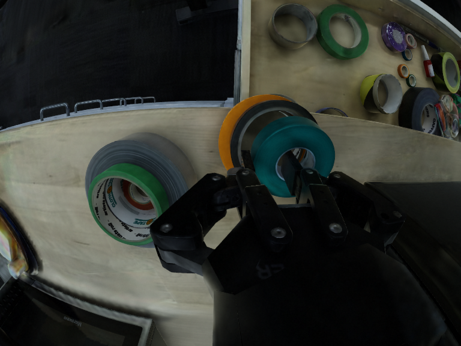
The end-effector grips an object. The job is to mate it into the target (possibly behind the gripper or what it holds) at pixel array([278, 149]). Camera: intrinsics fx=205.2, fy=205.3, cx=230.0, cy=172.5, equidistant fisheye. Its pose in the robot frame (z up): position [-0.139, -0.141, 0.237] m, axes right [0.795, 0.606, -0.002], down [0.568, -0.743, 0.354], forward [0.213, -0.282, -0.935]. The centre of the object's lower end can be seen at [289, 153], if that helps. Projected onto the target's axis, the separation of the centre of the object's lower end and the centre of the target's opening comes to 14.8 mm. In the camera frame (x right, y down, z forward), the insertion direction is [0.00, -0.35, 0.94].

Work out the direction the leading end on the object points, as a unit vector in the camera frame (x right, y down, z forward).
[-0.02, -0.59, 0.81]

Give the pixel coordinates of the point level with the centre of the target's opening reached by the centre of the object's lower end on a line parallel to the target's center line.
[285, 149]

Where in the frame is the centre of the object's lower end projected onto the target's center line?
[282, 153]

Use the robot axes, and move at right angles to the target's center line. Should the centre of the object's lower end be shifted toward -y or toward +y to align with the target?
-y

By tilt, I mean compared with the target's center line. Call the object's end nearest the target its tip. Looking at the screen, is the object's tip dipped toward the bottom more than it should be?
No

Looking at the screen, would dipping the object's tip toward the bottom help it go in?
Yes

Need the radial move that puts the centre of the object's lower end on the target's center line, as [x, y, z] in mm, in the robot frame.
[-5.6, -4.4, 0.0]

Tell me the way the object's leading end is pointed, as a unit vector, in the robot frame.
[-0.17, 0.20, -0.96]

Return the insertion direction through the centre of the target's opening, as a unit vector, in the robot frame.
[0.00, 0.00, -1.00]
